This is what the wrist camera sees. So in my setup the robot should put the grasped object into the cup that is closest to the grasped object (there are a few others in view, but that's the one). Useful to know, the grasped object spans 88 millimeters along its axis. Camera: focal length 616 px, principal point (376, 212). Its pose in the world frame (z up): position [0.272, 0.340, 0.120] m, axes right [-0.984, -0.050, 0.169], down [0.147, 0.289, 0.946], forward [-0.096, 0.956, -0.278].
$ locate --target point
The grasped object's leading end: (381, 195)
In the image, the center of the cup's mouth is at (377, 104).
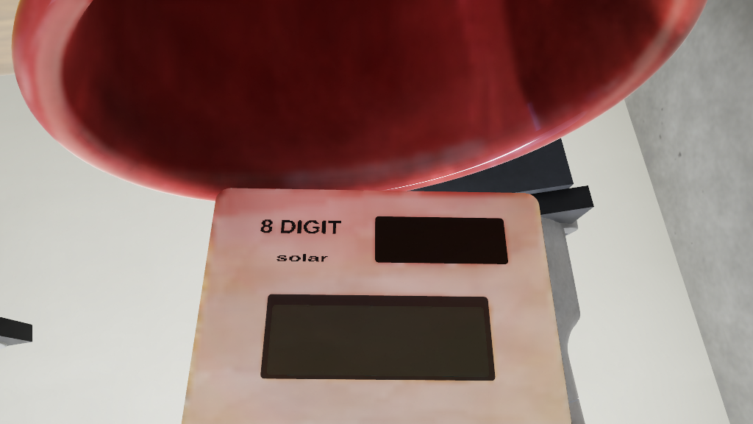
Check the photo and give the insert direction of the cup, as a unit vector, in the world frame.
[0.00, 0.00, -1.00]

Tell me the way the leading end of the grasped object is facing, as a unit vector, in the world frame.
[-0.20, 0.23, -0.95]

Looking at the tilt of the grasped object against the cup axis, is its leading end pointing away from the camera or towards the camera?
Away

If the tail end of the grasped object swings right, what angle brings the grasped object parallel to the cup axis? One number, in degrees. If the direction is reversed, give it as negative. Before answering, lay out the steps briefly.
Leading end at (381, 195)
30 mm back along its center line: (377, 363)
If it were straight, that would be at (412, 368)
The difference has a component of 32.5 px left
At about 6.34 px/mm, that's 32.5 / 6.34 = 5.1 mm
Its tail end leans asin(5.1 / 30) = 10° that way, so its leading end points right
=> 10

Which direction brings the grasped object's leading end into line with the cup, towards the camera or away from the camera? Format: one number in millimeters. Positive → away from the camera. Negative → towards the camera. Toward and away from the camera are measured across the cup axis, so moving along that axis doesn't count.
-22.2

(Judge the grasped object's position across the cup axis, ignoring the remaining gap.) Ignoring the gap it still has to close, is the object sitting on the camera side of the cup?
No

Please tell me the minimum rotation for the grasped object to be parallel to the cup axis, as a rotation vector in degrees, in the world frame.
[-13, -12, 0]

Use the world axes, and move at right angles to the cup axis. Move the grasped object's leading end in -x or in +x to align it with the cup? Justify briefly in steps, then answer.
Move right ≈ 2.1 mm, along [-0.99, -0.12, 0.00]
Move away from the camera ≈ -22.2 mm, along [-0.12, 0.99, 0.00]
x: 2.1 × -0.99 + -22.2 × -0.12 = 0.6 mm
=> +x

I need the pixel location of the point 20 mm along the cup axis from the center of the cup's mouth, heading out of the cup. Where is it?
(402, 236)

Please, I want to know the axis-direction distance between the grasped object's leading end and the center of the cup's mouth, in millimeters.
6.7

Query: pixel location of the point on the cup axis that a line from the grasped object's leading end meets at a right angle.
(385, 146)

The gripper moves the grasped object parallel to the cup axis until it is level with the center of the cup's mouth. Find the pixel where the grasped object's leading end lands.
(374, 160)
